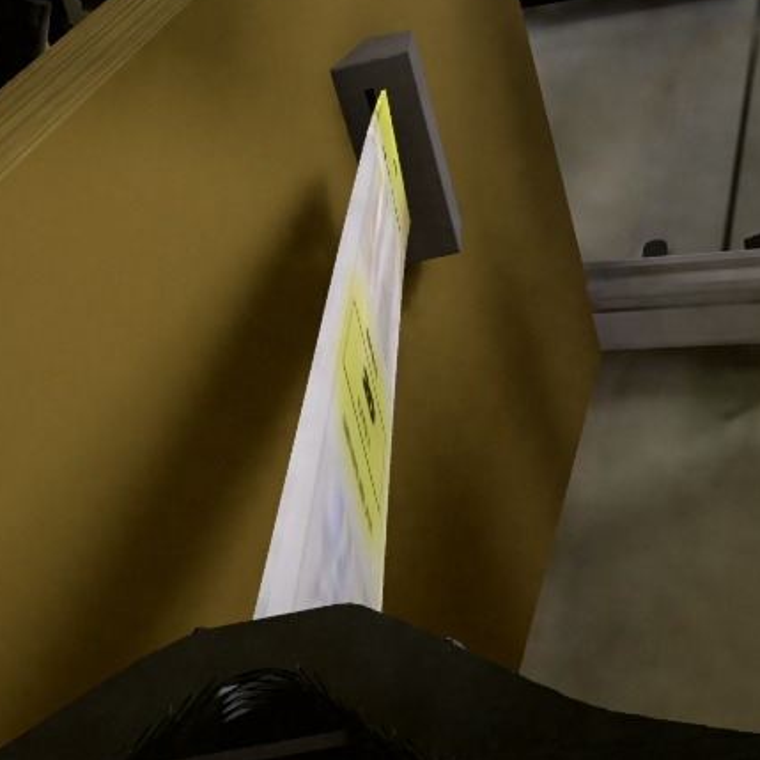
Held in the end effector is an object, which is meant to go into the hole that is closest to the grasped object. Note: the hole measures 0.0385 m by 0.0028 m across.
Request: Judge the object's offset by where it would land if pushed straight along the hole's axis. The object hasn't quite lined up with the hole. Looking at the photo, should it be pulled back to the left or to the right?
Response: It should be pulled back to the left.

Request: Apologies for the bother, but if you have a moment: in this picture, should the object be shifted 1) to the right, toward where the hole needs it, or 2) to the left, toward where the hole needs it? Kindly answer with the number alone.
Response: 2

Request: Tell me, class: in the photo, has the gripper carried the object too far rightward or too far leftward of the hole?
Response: It has carried it too far rightward.

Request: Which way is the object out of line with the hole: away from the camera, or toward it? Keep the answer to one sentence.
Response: It is out of line toward the camera.

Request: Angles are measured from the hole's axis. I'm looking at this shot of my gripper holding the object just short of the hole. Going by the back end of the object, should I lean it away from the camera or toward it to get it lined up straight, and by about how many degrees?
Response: Away from the camera, 7°

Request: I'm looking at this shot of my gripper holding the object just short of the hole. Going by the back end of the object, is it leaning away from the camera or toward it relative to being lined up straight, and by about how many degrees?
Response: Toward the camera, 7°

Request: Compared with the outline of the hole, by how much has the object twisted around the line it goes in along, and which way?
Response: Clockwise, 4°.

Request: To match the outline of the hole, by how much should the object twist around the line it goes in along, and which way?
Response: Anticlockwise, 4°.
